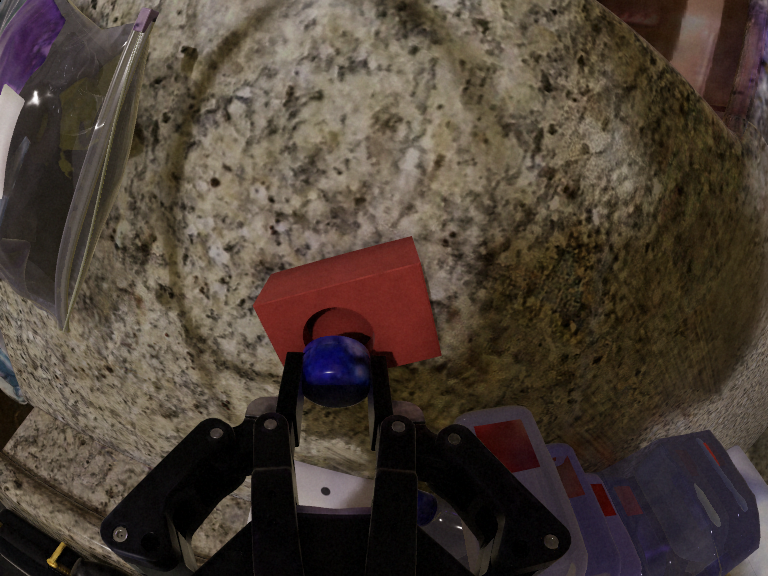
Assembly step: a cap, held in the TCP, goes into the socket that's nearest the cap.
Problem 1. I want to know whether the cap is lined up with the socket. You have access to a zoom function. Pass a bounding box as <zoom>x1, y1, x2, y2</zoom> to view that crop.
<zoom>250, 290, 410, 450</zoom>
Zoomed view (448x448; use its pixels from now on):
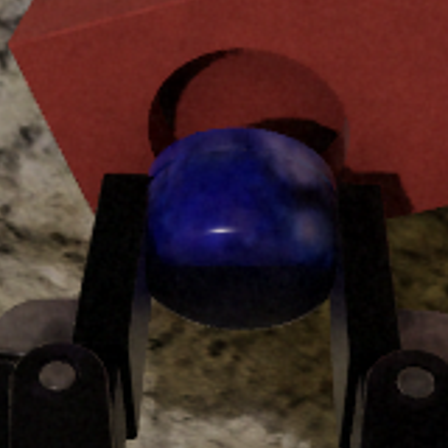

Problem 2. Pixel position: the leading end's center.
(241, 190)

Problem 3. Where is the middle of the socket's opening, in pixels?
(247, 136)

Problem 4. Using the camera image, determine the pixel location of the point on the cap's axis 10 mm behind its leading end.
(239, 240)

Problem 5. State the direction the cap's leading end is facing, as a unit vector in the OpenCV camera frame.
[-0.06, -0.65, 0.76]

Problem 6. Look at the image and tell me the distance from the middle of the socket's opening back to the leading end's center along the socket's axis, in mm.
10.1 mm

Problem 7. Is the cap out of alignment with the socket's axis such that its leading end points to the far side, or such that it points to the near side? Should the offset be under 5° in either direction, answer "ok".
Near side

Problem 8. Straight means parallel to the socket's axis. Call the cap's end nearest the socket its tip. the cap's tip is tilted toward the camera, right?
yes

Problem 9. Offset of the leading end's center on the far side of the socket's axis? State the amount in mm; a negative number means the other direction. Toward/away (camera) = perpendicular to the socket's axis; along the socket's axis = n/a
+3.6

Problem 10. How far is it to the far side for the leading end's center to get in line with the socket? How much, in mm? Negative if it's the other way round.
-3.6
